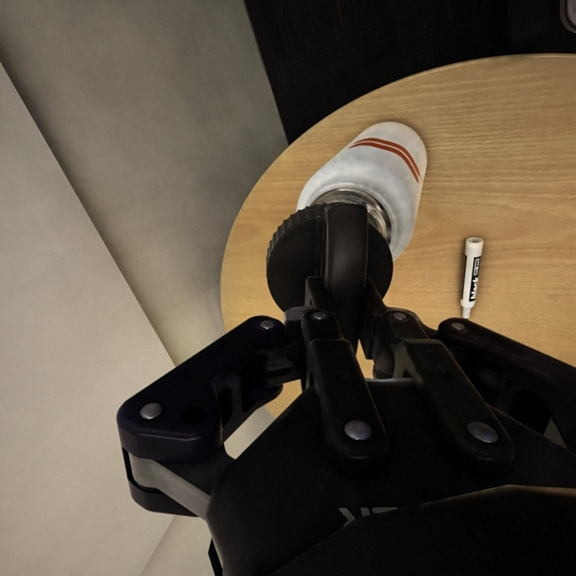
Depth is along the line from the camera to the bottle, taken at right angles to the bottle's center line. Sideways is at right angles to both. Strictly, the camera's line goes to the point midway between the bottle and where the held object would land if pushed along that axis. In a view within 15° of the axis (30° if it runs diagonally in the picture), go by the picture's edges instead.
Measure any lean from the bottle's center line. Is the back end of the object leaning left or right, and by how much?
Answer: Right, 18°

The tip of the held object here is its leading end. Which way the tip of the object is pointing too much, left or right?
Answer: It points too much to the left.

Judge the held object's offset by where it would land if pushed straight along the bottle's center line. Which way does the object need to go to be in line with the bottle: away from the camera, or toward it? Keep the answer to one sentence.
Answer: It needs to go away from the camera.

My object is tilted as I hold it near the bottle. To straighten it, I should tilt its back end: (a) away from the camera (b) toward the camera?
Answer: a

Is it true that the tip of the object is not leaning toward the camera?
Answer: Yes

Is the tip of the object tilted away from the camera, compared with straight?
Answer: Yes
